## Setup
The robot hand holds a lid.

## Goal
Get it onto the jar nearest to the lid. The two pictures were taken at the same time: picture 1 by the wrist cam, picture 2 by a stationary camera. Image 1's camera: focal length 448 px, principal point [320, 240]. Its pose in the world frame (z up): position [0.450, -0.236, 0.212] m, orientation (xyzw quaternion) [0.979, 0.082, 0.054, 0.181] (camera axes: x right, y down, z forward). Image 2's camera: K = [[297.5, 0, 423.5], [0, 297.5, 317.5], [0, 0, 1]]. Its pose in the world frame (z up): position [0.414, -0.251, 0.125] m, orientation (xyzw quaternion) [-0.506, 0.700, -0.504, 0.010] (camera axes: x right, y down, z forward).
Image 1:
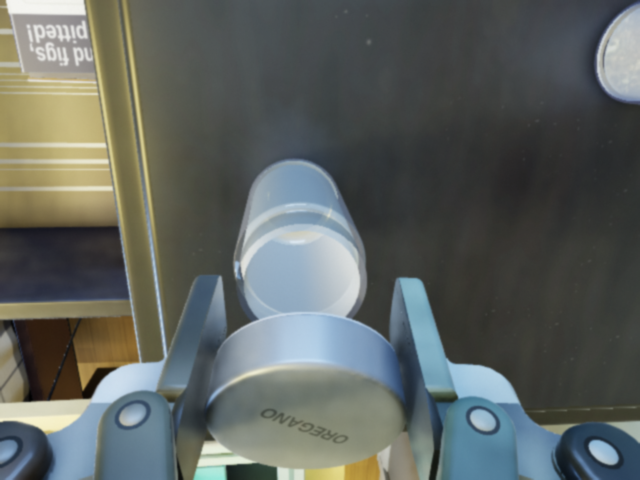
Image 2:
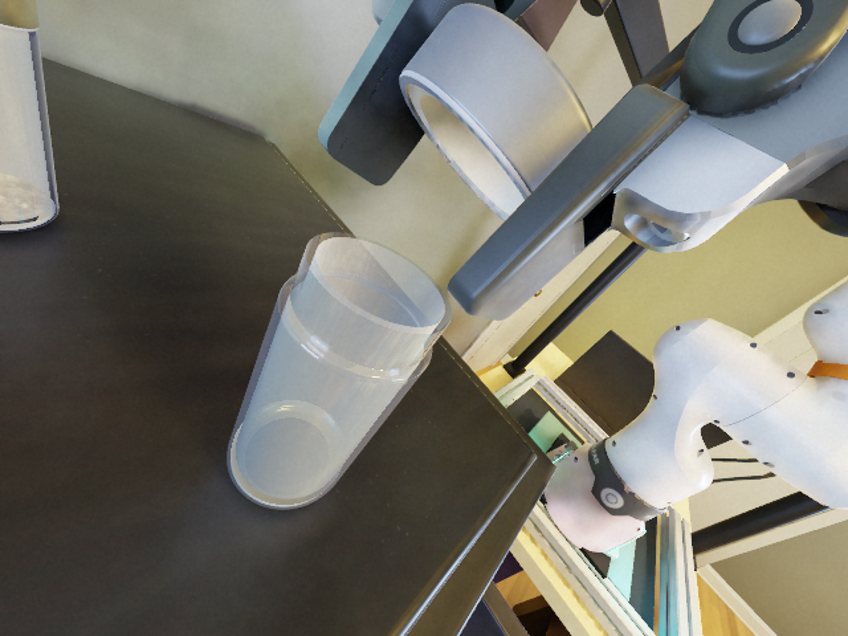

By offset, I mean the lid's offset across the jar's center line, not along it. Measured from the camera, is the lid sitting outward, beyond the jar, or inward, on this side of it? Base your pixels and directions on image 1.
Outward
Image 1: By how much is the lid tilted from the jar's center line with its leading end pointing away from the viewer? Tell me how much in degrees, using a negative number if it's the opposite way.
-18
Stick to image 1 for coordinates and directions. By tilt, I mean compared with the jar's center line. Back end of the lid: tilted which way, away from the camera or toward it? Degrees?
Away from the camera, 18°
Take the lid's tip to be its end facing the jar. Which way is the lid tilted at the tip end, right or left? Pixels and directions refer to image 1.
Right
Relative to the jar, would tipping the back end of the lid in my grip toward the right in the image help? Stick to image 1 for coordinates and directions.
Yes
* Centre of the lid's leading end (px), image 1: [306, 372]
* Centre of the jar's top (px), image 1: [300, 268]
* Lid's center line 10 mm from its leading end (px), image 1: [306, 410]
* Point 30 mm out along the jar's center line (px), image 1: [304, 316]
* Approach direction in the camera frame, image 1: [-0.08, -0.36, 0.93]
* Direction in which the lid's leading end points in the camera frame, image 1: [-0.01, -0.63, 0.77]
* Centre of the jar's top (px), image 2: [367, 312]
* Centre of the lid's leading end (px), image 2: [472, 169]
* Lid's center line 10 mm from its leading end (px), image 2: [506, 132]
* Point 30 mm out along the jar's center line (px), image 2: [421, 215]
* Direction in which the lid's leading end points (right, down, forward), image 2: [-0.70, 0.67, 0.25]
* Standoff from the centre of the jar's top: 43.1 mm
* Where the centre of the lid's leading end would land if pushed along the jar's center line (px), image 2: [387, 310]
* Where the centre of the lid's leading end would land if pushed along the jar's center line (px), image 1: [300, 289]
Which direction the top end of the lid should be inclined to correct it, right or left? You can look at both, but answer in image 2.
It should be inclined to the left.
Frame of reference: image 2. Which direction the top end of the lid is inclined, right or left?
It is inclined to the right.
